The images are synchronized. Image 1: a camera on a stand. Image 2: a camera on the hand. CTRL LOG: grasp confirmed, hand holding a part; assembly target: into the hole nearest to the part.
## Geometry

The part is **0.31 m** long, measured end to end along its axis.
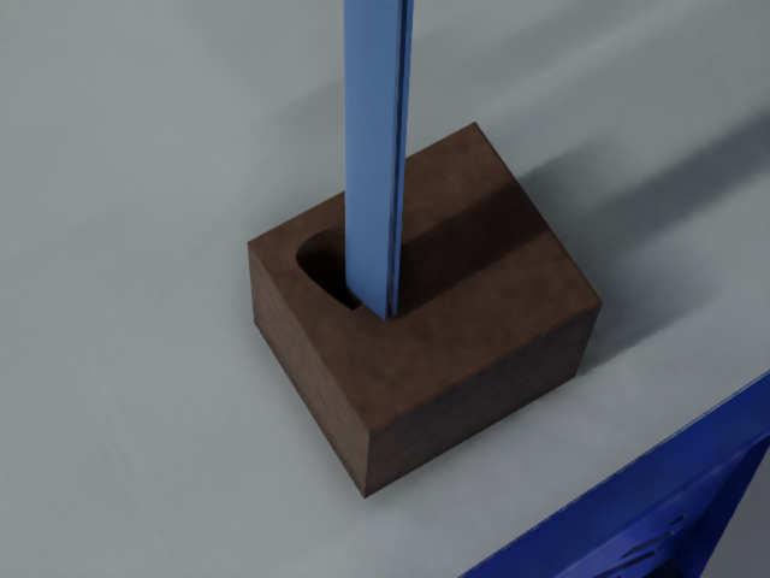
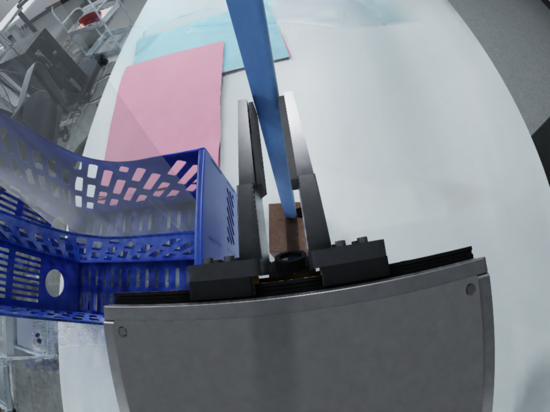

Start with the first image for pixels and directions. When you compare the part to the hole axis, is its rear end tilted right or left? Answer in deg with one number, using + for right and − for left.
-1.1
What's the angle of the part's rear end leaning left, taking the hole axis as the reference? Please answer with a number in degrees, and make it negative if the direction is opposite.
1.1
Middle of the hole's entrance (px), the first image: (338, 269)
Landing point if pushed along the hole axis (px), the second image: (290, 215)
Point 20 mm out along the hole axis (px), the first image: (339, 225)
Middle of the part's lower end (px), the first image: (373, 291)
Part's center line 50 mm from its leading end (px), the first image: (376, 171)
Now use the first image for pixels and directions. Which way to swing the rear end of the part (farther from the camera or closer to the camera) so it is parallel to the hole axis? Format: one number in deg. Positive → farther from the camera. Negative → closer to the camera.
-0.6
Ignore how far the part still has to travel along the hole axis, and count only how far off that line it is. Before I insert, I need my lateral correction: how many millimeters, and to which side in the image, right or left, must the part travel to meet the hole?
7 mm, left
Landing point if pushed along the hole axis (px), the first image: (373, 296)
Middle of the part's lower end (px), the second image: (290, 215)
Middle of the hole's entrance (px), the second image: (298, 212)
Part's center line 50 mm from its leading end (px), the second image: (287, 197)
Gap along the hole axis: 3 mm
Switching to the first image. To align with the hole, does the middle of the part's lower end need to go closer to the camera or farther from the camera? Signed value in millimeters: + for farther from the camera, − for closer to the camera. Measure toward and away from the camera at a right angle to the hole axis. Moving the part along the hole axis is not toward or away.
6
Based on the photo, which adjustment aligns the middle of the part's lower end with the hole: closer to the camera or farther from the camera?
Farther
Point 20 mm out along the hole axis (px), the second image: (297, 206)
